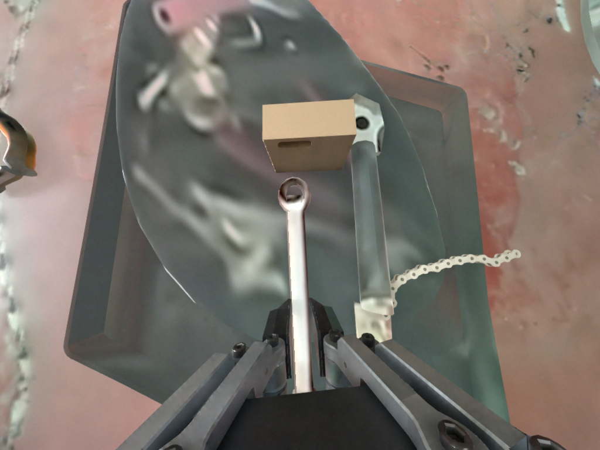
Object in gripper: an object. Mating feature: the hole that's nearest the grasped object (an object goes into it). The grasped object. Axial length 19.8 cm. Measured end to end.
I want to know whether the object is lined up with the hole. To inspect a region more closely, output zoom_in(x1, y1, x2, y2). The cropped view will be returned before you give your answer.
zoom_in(190, 100, 400, 310)
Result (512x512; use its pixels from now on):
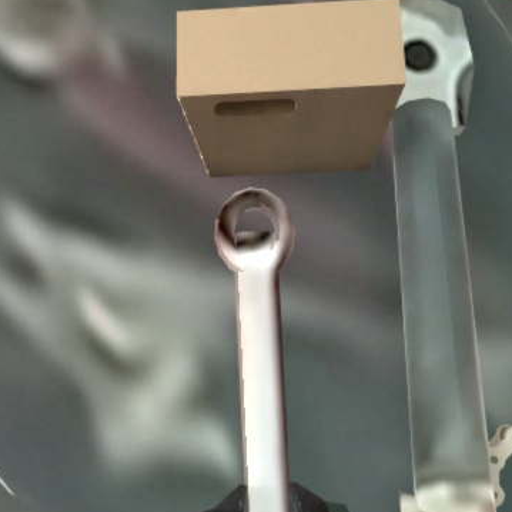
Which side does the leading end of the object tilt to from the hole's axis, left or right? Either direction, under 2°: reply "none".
none
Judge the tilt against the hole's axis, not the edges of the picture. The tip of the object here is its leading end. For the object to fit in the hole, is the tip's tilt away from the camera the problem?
No
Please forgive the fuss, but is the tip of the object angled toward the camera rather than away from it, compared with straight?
Yes
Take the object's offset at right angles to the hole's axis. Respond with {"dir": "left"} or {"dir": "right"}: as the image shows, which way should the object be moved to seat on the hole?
{"dir": "right"}
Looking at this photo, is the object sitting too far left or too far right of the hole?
It's sitting too far left.
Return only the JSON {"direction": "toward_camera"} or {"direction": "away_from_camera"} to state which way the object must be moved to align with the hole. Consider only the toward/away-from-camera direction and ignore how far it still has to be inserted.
{"direction": "toward_camera"}
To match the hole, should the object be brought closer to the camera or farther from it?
Closer
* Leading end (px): (251,187)
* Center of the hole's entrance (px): (255,107)
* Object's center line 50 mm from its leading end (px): (258,340)
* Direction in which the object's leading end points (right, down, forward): [-0.05, -1.00, 0.01]
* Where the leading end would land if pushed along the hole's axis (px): (249,114)
